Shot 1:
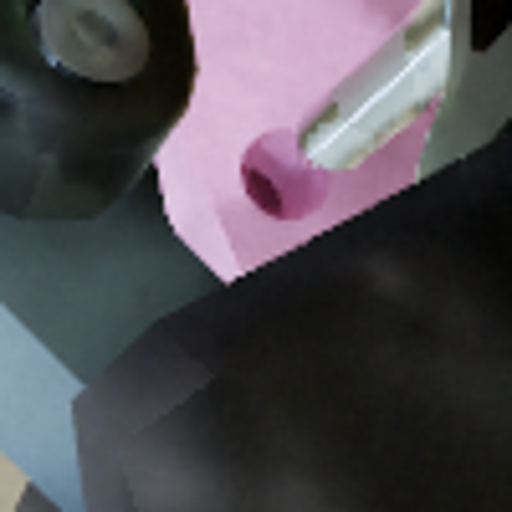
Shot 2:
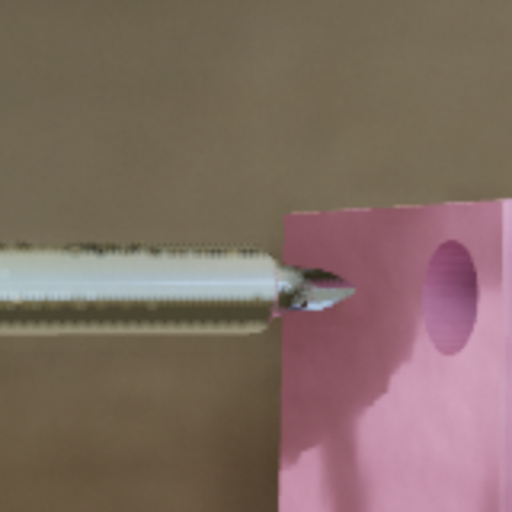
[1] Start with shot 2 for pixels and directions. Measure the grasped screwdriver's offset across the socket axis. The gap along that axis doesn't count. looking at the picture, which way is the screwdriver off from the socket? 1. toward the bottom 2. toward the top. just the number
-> 2

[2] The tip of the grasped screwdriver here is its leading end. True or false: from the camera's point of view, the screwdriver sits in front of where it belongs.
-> True

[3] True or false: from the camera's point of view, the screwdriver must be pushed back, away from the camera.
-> True
